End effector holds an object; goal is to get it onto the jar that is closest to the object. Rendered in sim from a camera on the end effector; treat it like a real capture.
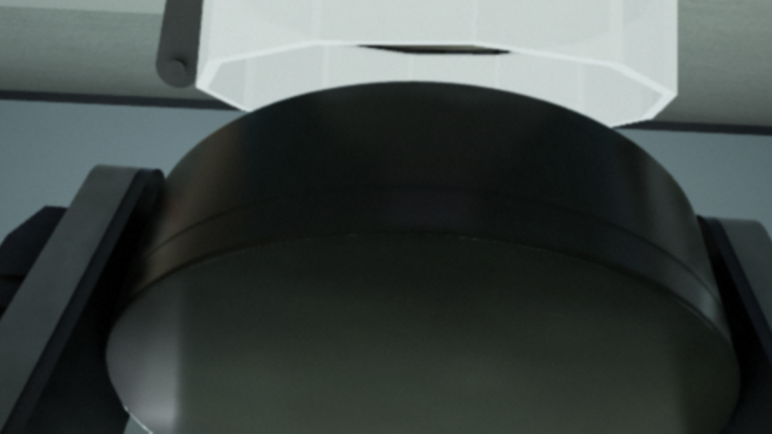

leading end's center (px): (420, 279)
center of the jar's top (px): (430, 104)
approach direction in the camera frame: [0.04, -0.99, 0.13]
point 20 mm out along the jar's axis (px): (424, 263)
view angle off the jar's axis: 79 degrees
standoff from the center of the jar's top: 22 mm
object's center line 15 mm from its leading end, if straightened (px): (415, 406)
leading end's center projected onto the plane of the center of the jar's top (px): (426, 104)
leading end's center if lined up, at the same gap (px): (423, 279)

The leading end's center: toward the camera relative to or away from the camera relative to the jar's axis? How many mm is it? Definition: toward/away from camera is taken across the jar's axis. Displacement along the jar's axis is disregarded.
0 mm

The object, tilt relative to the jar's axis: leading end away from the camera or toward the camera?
away
